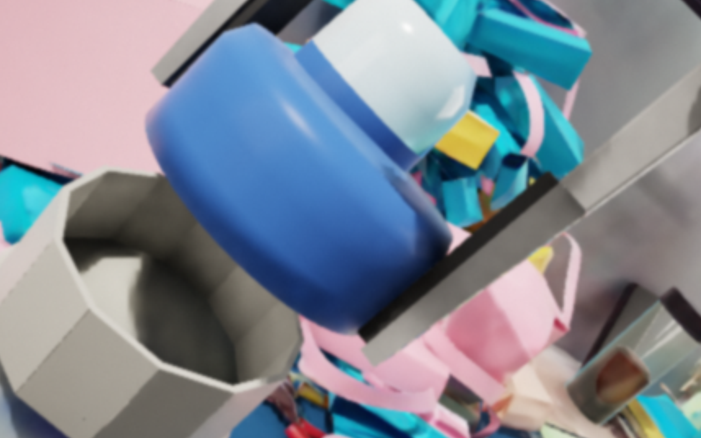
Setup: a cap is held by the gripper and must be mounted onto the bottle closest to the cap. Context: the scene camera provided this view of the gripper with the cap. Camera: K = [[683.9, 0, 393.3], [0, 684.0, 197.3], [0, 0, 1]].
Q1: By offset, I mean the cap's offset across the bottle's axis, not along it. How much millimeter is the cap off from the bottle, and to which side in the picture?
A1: 3.5 mm to the right

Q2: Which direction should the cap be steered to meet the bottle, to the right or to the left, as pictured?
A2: It should be steered to the left.

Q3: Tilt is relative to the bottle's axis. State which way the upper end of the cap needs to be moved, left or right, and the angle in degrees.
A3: Left, 3.8 degrees

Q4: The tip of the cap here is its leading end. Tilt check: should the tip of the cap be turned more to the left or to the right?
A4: right

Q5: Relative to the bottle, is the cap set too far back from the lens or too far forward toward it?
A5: Too far back from the lens, 10.8 mm.

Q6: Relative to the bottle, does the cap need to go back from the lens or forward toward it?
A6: Forward toward the lens, 10.8 mm.

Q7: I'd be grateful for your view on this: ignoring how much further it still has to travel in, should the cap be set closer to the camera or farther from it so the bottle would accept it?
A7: closer

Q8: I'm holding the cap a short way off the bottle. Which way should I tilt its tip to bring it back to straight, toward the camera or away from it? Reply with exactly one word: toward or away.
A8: away
